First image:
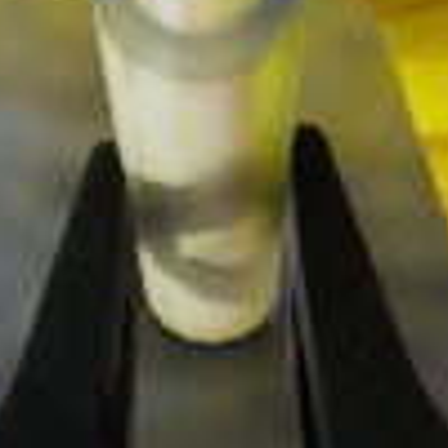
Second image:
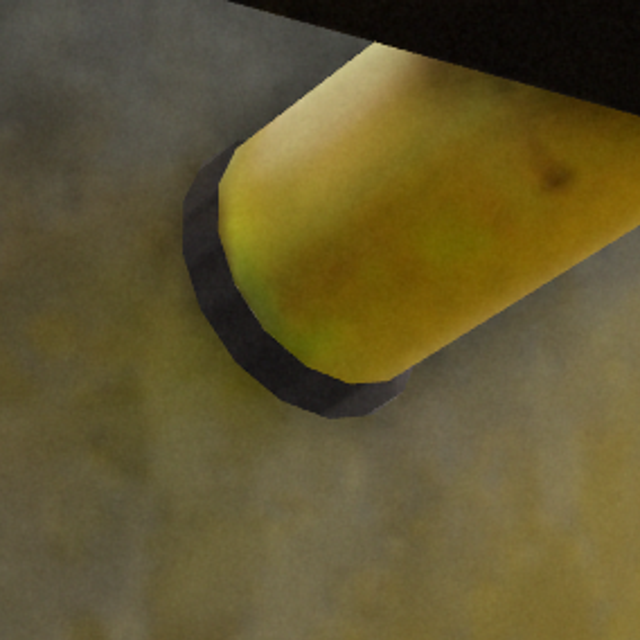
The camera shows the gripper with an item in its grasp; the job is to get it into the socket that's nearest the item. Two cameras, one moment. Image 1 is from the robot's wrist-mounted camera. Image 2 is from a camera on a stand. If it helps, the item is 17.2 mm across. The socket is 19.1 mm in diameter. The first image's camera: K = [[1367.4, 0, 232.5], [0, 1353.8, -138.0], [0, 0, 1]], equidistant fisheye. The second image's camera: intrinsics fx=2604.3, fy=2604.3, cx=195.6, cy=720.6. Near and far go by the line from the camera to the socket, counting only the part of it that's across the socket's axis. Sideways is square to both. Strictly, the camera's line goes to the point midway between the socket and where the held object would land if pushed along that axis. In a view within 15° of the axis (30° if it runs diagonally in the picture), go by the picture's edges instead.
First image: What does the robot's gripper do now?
It's lined up and straight, so guide it straight in.
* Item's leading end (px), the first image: [211, 280]
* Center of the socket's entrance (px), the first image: [213, 283]
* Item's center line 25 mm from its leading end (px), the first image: [208, 214]
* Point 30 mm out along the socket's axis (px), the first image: [214, 205]
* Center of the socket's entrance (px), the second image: [304, 277]
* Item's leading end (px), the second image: [320, 260]
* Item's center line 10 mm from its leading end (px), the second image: [426, 187]
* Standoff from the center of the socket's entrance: 2 mm
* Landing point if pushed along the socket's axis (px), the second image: [302, 273]
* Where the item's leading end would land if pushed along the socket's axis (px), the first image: [211, 284]
